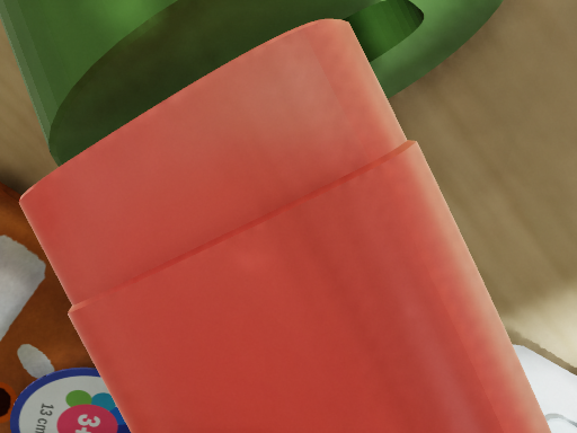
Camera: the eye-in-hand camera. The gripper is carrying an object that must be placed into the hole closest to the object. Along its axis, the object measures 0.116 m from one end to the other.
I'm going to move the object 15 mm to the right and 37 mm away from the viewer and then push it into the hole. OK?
Not yet. Swing the object's back end 3.2° to the left and 12.5° toward the viewer, pivoting on its leading end. Then make that move, and push it straight in.

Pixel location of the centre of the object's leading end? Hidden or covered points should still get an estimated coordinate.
[174, 113]

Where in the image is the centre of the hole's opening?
[292, 83]

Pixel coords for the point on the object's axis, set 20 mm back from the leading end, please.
[259, 282]

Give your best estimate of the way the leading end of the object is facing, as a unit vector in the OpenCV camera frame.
[-0.45, -0.89, -0.06]

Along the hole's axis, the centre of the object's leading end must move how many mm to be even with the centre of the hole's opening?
11 mm

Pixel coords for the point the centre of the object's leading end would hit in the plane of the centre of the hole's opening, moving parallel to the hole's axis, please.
[137, 24]
